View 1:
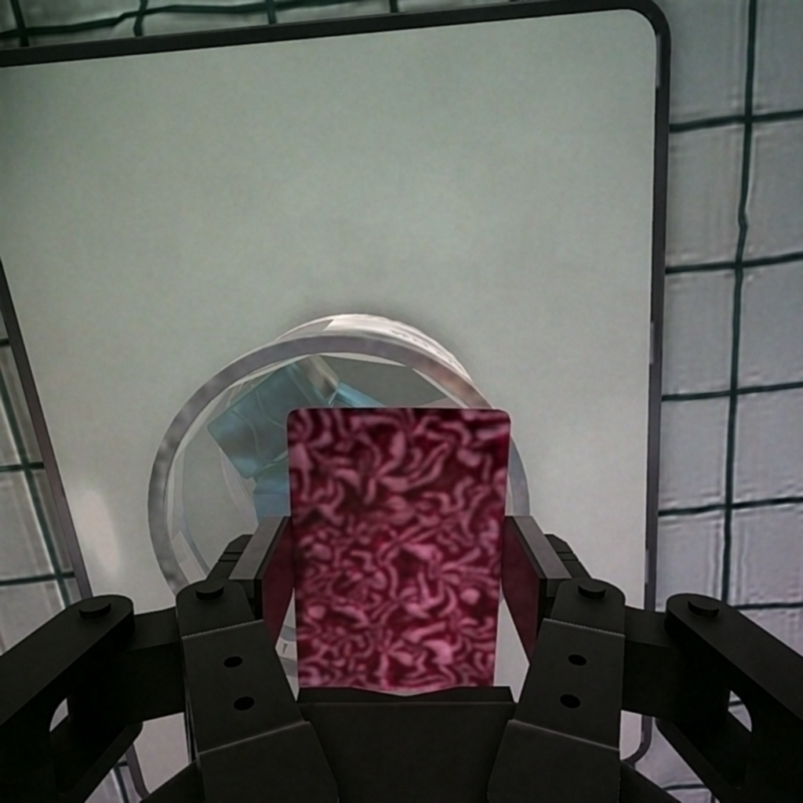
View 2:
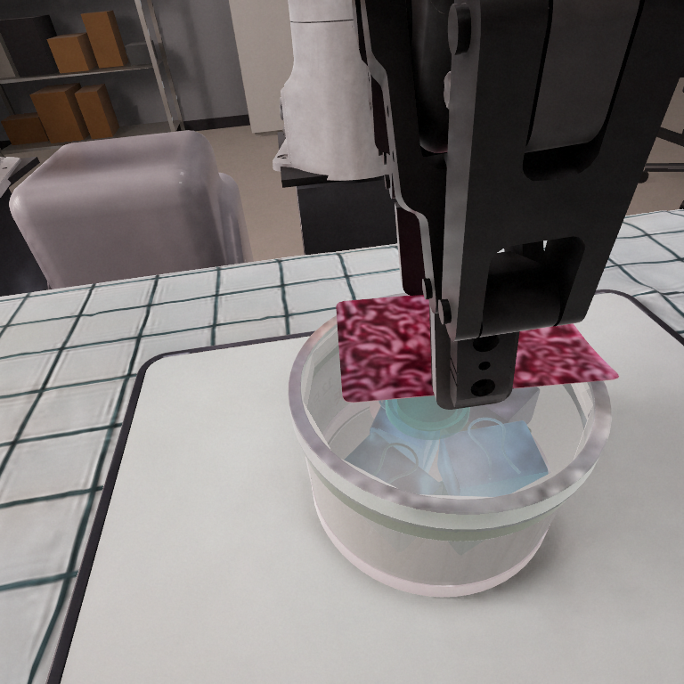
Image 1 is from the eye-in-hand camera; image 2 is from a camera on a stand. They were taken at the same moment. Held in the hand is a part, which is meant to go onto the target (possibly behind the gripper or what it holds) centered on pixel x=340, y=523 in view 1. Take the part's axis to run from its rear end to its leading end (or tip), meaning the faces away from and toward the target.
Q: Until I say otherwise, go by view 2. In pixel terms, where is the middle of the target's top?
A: [440, 374]
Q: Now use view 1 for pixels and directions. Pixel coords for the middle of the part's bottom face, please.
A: [395, 559]
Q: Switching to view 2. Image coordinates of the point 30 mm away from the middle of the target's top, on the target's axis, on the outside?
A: [447, 298]
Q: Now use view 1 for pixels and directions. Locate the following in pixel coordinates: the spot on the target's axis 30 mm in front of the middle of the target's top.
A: [330, 587]
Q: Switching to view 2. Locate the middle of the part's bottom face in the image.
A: [459, 342]
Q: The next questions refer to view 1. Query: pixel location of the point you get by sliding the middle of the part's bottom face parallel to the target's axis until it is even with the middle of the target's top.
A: [395, 557]
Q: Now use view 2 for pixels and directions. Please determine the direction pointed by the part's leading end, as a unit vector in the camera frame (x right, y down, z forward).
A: [0.05, 0.78, 0.63]
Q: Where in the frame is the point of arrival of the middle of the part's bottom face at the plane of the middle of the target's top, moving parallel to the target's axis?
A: [459, 344]
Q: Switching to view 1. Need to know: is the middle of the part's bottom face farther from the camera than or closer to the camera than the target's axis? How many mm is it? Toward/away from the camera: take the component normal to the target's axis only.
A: farther, 9.3 mm
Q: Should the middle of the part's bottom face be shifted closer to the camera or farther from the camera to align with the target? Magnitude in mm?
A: closer, 9.3 mm
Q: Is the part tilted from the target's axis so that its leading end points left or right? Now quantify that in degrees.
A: 0 deg
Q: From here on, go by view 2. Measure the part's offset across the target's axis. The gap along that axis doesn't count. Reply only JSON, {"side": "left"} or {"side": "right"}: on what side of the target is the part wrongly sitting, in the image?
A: {"side": "right"}
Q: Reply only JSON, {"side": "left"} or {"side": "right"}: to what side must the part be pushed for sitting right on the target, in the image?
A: {"side": "left"}
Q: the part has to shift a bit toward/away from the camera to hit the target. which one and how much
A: toward, 17.1 mm
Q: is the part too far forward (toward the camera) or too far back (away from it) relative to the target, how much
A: too far back, 17.1 mm
